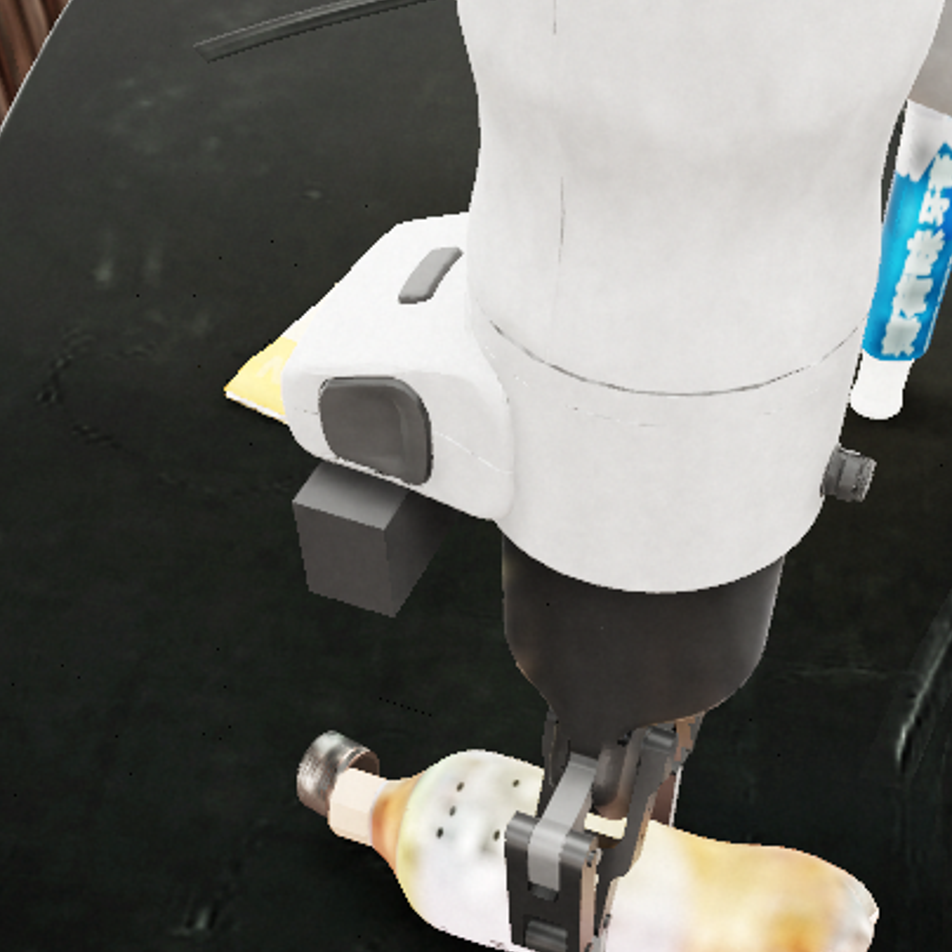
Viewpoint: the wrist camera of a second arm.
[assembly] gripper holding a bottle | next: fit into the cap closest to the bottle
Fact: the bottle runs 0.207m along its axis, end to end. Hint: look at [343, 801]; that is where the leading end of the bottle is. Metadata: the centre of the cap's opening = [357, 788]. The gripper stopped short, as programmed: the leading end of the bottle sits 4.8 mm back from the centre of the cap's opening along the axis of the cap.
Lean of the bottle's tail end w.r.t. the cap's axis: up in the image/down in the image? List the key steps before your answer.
Leading end at [343, 801]
50 mm back along its center line: [461, 841]
If it were straight, that would be at [448, 860]
The difference has a component of 22.6 px up in the image
At about 2.71 px/mm, that's 22.6 / 2.71 = 8.3 mm
Its tail end leans asin(8.3 / 50) = 10° that way, so its leading end points down in the image
Answer: Up
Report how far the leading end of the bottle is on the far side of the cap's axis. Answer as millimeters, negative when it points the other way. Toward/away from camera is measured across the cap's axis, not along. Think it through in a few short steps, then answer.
Leading end at [343, 801], cap at [357, 788]
Gap along the axis ≈ 4.8 mm
Pushed straight in, it lands at [333, 795]
Its miss has a component of 19.0 px towards the camera
Scale that way ≈ 1.27 px/mm
Offset = 19.0 / 1.27 = 15.0 mm
Answer: -15.0
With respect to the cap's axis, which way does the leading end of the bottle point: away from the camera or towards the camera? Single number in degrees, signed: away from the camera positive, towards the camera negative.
-6
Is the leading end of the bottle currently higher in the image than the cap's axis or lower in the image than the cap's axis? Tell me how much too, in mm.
Lower, 6.7 mm
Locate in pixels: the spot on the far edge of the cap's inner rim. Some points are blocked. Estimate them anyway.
[371, 797]
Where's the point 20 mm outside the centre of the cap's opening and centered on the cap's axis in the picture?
[397, 811]
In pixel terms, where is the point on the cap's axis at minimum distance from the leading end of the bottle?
[366, 794]
